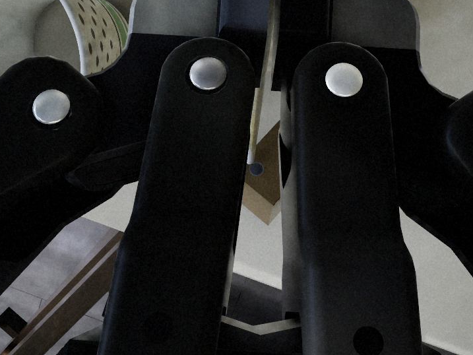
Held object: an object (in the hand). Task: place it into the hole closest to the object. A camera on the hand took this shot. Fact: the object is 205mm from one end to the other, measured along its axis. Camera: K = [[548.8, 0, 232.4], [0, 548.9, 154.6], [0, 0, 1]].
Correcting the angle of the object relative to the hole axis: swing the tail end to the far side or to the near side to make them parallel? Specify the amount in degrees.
Far side, 6°
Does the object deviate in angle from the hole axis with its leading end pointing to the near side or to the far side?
Far side
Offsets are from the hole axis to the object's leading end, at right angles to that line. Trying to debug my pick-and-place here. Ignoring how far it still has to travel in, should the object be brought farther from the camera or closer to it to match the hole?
Closer
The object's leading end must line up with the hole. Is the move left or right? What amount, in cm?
Right, 0.38 cm
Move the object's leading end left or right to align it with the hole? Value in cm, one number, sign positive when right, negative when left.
0.38
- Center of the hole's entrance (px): (256,168)
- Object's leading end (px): (249,160)
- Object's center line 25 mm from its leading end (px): (251,145)
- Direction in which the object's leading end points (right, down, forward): [0.00, 0.27, 0.96]
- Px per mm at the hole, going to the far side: 1.9
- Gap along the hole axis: 0.22 cm
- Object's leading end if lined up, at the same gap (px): (256,167)
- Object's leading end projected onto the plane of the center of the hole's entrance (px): (249,161)
